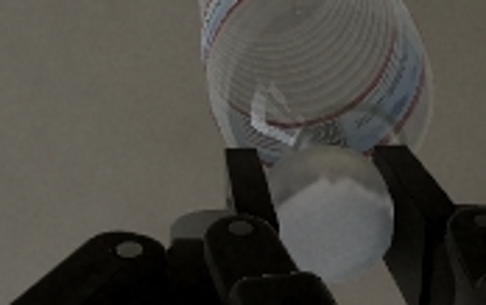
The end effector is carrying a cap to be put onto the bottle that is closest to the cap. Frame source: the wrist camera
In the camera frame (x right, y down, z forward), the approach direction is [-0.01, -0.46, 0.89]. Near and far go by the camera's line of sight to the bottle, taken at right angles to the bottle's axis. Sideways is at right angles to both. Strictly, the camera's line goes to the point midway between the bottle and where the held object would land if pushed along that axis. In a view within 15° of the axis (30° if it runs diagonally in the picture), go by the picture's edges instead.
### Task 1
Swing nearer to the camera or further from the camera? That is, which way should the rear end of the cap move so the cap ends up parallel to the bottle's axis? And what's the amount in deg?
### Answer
1° nearer
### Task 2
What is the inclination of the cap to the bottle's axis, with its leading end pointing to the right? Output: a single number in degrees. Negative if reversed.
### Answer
0
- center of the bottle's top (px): (358, 178)
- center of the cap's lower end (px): (319, 202)
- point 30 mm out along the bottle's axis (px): (394, 259)
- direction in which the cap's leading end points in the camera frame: [-0.03, -0.47, 0.88]
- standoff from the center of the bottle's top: 8.3 mm
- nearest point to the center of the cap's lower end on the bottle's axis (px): (367, 198)
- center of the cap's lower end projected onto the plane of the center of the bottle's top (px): (312, 182)
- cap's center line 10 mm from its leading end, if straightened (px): (327, 228)
